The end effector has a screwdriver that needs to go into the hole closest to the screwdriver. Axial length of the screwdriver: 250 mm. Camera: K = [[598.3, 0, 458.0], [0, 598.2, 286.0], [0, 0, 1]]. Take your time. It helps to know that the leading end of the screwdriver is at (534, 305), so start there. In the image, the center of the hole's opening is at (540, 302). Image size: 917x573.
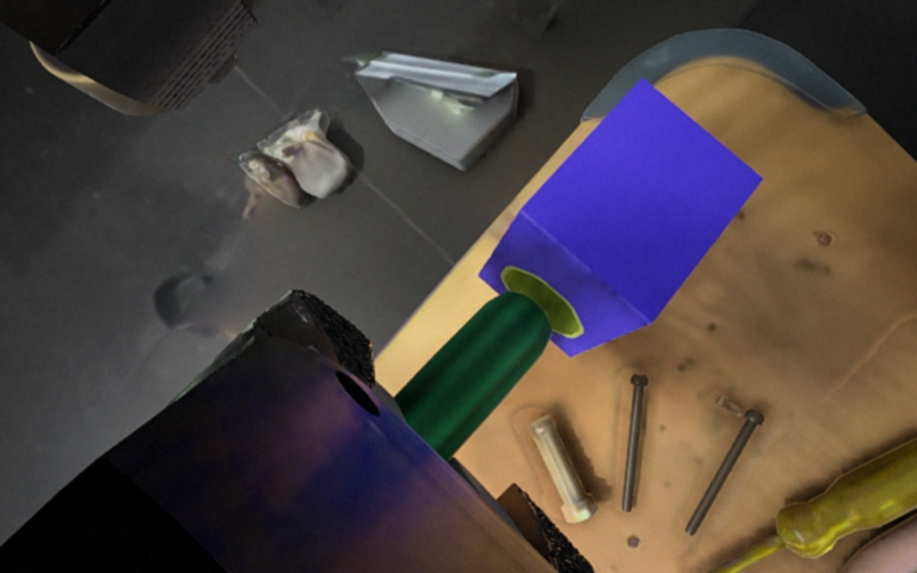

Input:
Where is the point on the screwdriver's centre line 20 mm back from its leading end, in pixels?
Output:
(489, 354)
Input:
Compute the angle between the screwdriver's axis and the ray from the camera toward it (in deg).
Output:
76 degrees
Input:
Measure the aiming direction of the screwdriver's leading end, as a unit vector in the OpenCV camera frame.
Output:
[0.69, -0.70, 0.18]
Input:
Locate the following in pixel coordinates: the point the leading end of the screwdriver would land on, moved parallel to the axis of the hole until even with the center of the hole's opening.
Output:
(537, 302)
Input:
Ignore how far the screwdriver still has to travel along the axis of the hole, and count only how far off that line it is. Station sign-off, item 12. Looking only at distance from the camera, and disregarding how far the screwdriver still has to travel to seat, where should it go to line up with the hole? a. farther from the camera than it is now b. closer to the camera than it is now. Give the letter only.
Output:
b
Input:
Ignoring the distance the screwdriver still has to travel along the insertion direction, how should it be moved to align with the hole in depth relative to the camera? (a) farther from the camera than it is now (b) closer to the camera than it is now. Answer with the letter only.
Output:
b
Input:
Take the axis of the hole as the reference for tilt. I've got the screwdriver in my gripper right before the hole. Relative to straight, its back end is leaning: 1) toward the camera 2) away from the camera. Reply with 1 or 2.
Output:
2
